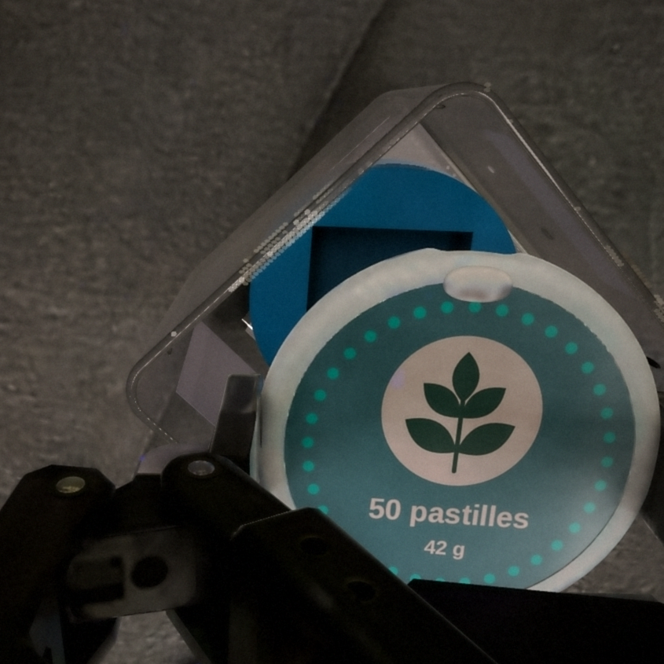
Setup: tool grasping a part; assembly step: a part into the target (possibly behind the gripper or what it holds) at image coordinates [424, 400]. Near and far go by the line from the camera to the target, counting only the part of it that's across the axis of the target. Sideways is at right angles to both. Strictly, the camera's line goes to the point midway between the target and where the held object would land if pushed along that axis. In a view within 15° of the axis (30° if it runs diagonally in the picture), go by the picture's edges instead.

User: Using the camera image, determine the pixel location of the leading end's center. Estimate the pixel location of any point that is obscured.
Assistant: x=451, y=441
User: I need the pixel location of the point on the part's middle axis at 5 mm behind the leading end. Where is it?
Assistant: x=456, y=451
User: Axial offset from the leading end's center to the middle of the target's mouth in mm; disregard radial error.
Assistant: 20.1 mm
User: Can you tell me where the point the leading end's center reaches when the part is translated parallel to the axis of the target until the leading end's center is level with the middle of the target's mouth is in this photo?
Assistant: x=430, y=394
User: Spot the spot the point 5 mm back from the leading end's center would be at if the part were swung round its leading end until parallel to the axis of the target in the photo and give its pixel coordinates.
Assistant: x=457, y=455
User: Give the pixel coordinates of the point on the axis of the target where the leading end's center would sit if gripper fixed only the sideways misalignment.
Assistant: x=445, y=447
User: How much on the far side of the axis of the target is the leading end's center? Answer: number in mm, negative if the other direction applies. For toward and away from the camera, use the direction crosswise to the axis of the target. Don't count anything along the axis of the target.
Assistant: -0.8
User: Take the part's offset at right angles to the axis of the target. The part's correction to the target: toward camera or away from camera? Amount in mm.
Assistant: Away from camera, 0.8 mm.
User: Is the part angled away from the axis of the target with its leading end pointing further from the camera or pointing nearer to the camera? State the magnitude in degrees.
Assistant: further, 10°
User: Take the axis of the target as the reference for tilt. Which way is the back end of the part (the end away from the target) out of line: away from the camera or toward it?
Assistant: Toward it
